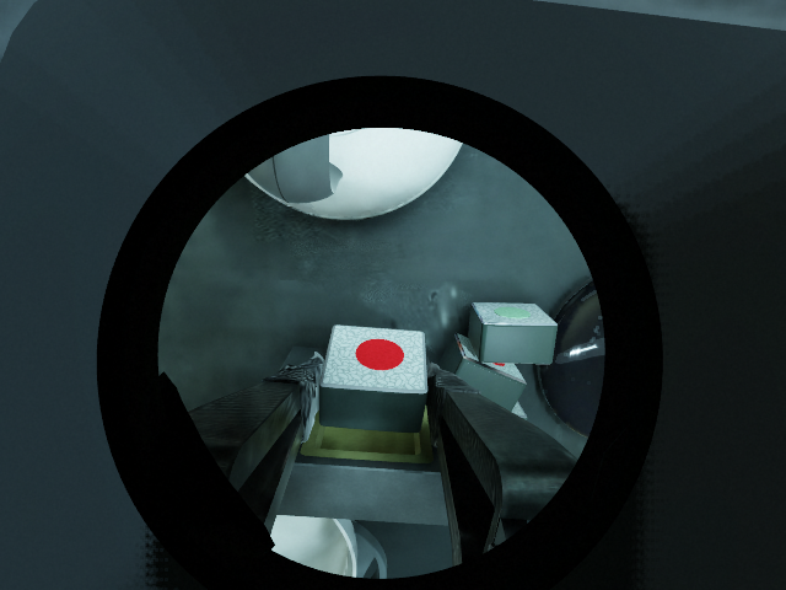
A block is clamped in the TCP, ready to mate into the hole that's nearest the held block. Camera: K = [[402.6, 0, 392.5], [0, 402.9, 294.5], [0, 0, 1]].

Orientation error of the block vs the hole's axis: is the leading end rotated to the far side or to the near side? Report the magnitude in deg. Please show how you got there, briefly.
If it were straight, the block would be seen about 60° from end-on
It's seen about 47° from end-on
Its tail end leans 60 - 47 = 13° to the near side, so its leading end points to the far side
=> far side, 13 degrees

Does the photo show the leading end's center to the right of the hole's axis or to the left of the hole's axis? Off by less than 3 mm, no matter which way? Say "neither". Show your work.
Leading end at (373, 397), hole at (370, 422)
Gap along the axis ≈ 12.7 mm
Pushed straight in, it lands at (370, 424)
Its miss has a component of 0.3 px right
Scale that way ≈ 2.41 px/mm
Offset = 0.3 / 2.41 = 0.1 mm
=> neither

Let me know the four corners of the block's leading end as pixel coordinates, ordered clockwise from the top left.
(332, 364), (418, 371), (422, 436), (317, 428)

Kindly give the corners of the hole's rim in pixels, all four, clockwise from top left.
(328, 394), (415, 401), (422, 455), (313, 448)

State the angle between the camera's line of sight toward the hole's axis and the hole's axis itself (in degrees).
57 degrees

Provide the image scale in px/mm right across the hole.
2.4

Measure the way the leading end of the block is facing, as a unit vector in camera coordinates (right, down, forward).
[-0.10, 0.87, 0.48]

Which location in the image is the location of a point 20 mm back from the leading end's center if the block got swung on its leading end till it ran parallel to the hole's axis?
(376, 351)

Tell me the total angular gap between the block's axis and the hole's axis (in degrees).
14 degrees
